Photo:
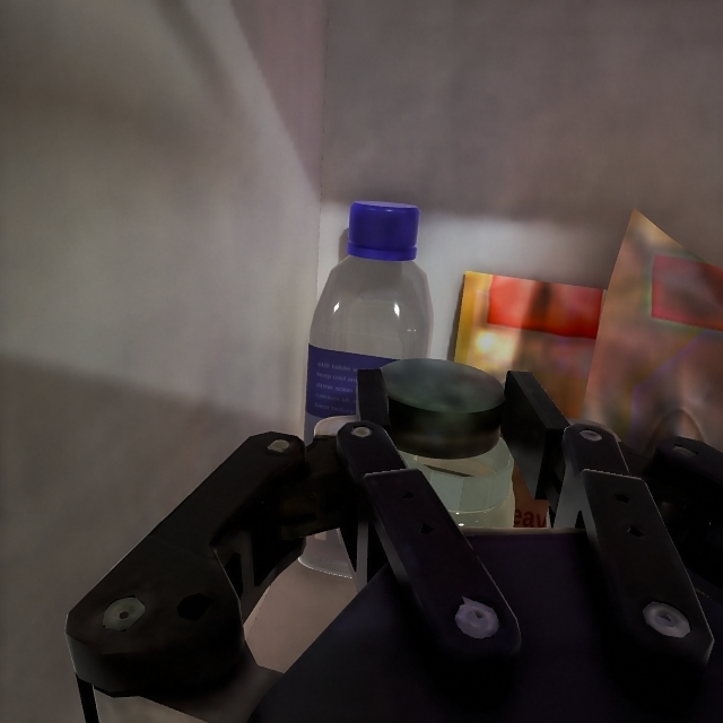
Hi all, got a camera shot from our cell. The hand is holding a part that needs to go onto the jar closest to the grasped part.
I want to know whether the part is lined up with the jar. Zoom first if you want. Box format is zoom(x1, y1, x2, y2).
zoom(300, 330, 580, 610)
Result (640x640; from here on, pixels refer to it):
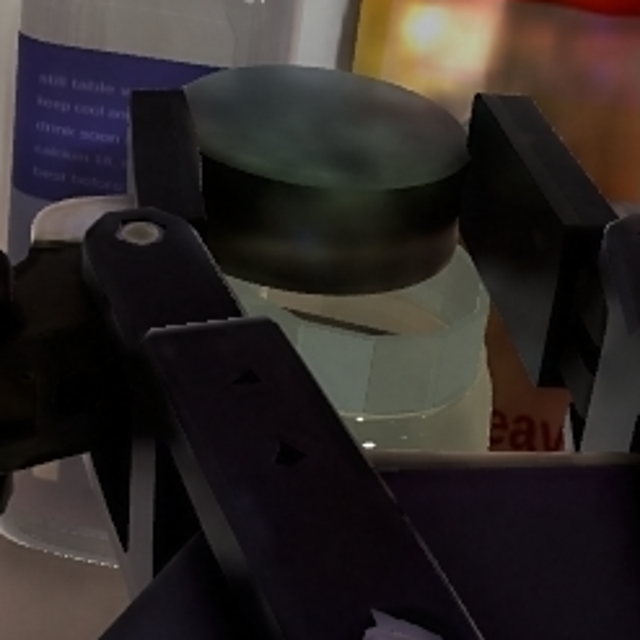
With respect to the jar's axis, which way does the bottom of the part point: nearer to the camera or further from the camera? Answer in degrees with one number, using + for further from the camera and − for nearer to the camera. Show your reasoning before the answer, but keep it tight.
Bottom at [302, 217]
10 mm back along its center line: [311, 155]
If it were straight, that would be at [310, 155]
The difference has a component of 0.2 px further from the camera
At about 2.77 px/mm, that's 0.2 / 2.77 = 0.1 mm
Its rear end leans asin(0.1 / 10) = 1° that way, so its bottom points nearer to the camera
Answer: -1
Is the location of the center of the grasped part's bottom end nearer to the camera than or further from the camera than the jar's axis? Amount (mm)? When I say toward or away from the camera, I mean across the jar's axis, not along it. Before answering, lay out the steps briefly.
Bottom at [302, 217], jar at [356, 267]
Gap along the axis ≈ 6.1 mm
Pushed straight on, it lands at [297, 254]
Its miss has a component of 3.9 px further from the camera
Scale that way ≈ 3.22 px/mm
Offset = 3.9 / 3.22 = 1.2 mm
Answer: further, 1.2 mm
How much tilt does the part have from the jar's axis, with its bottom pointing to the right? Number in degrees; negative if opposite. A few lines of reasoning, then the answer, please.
Bottom at [302, 217]
10 mm back along its center line: [311, 155]
If it were straight, that would be at [310, 155]
The difference has a component of 0.5 px to the right
At about 7.04 px/mm, that's 0.5 / 7.04 = 0.1 mm
Its rear end leans asin(0.1 / 10) = 1° that way, so its bottom points to the left
Answer: -1
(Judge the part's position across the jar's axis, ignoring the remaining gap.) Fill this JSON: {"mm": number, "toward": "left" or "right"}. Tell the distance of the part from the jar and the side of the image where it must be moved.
{"mm": 8.7, "toward": "right"}
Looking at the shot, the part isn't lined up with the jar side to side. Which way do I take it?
Right
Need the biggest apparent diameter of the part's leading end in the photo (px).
306 px
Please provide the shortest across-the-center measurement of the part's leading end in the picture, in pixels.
136 px
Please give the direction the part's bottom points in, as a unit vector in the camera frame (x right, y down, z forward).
[-0.08, 0.94, 0.34]
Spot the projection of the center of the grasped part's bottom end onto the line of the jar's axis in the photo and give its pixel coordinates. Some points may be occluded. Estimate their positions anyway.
[361, 230]
